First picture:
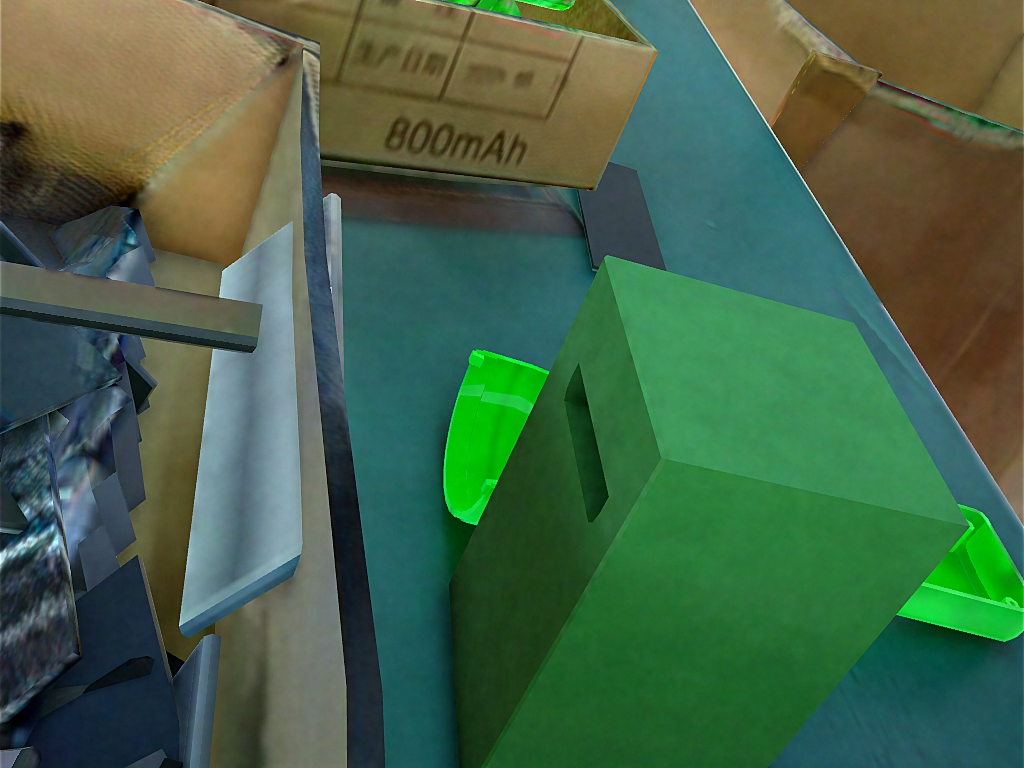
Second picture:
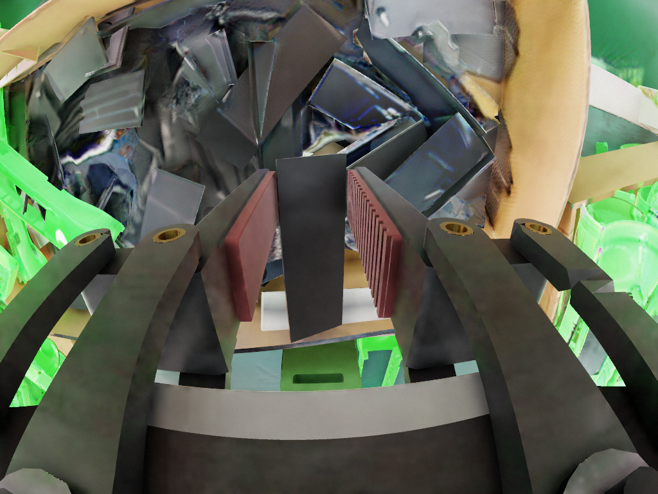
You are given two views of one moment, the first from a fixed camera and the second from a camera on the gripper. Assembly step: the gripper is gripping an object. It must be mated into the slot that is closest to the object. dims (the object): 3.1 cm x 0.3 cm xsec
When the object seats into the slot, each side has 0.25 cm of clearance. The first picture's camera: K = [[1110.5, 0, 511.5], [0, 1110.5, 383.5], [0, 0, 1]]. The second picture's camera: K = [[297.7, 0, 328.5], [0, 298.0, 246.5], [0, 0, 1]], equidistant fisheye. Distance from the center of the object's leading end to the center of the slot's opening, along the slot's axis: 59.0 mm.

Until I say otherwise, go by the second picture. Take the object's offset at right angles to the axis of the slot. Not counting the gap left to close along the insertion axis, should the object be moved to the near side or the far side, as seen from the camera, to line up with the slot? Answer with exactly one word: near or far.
far
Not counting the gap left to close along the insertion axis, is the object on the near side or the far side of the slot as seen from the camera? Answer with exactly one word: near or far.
near
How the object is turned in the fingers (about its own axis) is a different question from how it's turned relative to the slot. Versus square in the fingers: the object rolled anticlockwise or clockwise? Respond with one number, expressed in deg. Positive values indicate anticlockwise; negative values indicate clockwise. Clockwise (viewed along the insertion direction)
+25
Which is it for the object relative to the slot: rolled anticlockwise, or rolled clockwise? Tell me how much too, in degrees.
26° anticlockwise
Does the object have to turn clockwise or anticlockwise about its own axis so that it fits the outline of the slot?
clockwise
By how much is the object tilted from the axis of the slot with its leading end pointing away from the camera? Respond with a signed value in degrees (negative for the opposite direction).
-5
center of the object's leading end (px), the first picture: [259, 328]
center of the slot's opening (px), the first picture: [584, 441]
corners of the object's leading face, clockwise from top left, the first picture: [263, 304], [258, 337], [255, 357], [260, 321]
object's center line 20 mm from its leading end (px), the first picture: [127, 307]
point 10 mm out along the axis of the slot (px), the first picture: [531, 429]
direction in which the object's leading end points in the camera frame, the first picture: [0.96, 0.15, 0.23]
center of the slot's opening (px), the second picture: [318, 378]
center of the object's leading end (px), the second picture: [316, 332]
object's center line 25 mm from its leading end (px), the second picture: [315, 295]
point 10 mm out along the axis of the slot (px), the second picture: [318, 370]
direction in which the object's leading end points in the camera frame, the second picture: [0.00, 0.89, 0.45]
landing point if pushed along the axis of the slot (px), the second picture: [318, 387]
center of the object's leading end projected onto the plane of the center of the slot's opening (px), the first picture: [601, 408]
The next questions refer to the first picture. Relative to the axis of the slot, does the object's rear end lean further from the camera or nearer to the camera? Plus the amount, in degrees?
3° further
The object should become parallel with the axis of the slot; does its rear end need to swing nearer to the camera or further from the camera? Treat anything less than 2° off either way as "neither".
nearer
